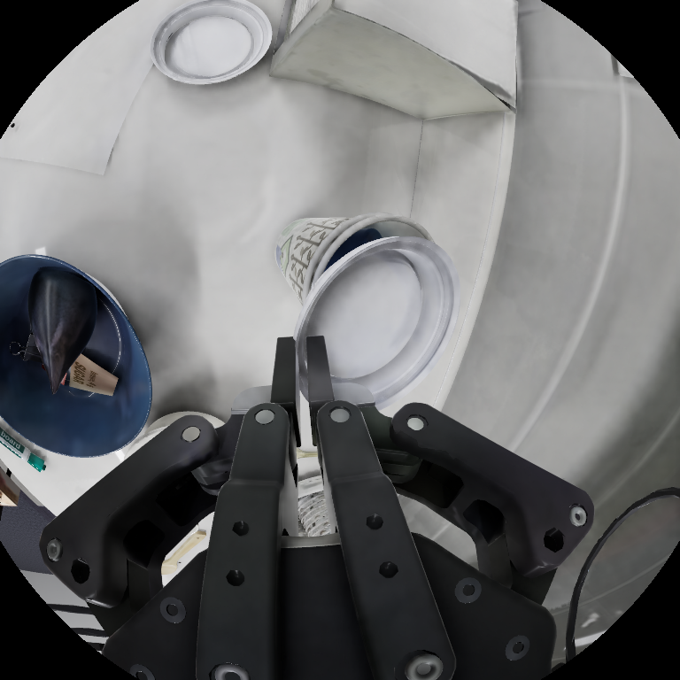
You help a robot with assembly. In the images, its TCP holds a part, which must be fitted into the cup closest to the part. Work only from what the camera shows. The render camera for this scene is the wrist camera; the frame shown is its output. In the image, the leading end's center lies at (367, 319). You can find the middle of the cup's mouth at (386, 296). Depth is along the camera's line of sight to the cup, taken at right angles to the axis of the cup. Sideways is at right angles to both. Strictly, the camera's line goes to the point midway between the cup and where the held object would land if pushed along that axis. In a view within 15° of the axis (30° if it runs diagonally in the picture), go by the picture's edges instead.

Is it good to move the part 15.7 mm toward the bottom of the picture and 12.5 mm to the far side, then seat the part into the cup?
Not yet. That move goes the wrong way. Shift the part 15.7 mm toward the top of the picture and 12.5 mm to the far side. Then push it straight in.
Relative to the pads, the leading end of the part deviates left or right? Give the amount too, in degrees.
21° left
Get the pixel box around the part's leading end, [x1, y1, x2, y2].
[297, 246, 422, 379]
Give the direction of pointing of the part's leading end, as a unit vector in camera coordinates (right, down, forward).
[-0.47, -0.49, 0.73]
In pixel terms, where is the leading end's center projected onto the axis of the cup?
(399, 304)
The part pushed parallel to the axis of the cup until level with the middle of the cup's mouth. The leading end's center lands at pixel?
(355, 310)
